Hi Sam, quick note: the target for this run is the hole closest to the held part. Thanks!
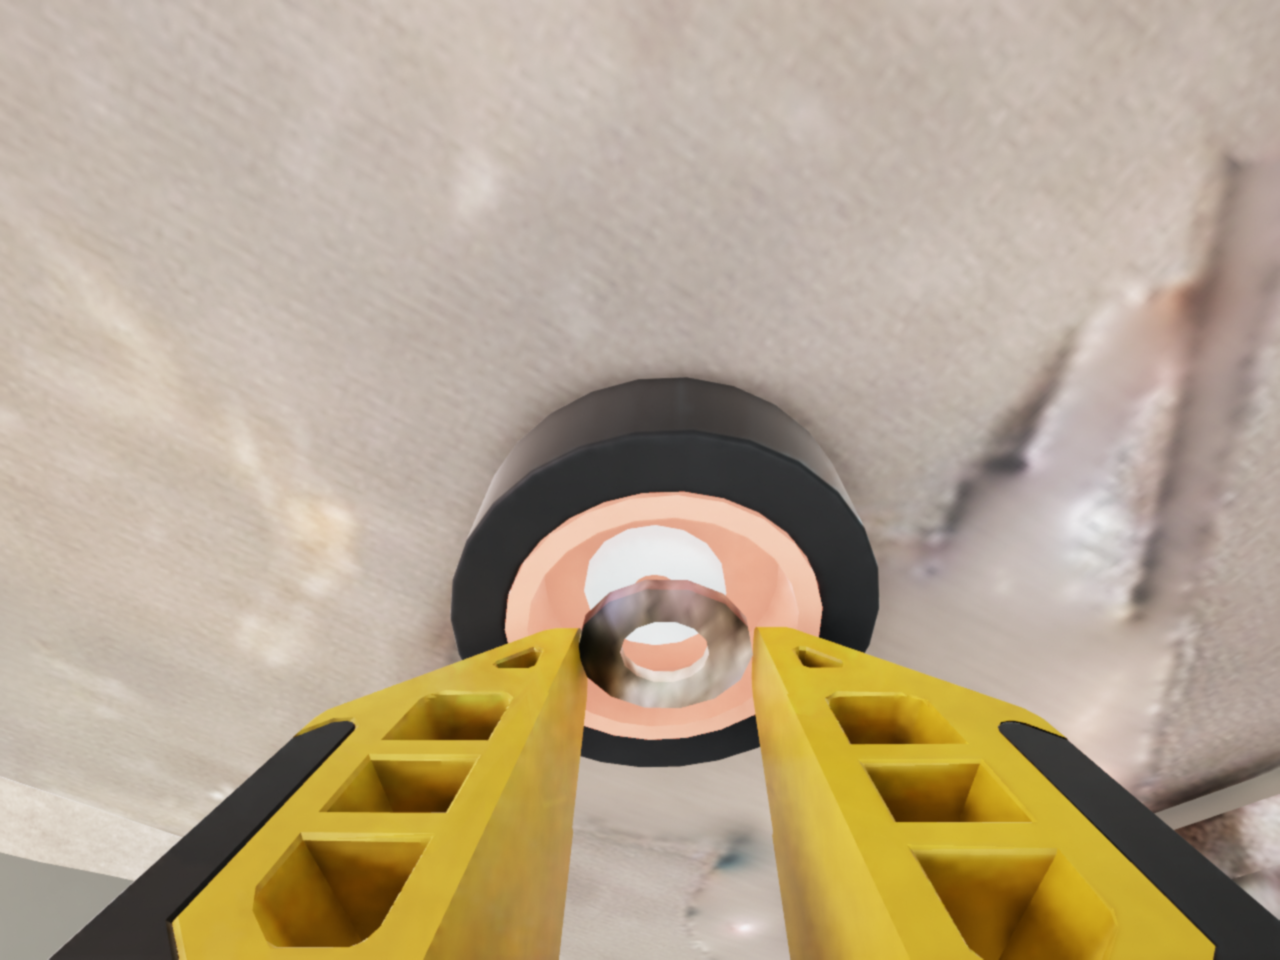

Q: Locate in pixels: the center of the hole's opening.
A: [660, 634]
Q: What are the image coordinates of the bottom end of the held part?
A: [664, 642]
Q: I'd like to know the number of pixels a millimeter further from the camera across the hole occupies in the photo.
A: 4.5
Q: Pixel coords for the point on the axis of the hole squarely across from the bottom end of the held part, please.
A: [660, 651]
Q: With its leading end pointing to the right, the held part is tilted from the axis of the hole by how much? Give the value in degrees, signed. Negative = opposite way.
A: 1
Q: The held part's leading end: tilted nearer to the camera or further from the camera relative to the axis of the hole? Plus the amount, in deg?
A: Nearer, 1°
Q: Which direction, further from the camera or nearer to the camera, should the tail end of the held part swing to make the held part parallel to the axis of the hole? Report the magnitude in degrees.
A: Nearer, 1°
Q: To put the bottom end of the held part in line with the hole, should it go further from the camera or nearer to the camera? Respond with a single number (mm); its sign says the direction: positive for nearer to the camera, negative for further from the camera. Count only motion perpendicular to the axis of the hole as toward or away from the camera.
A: -1.8
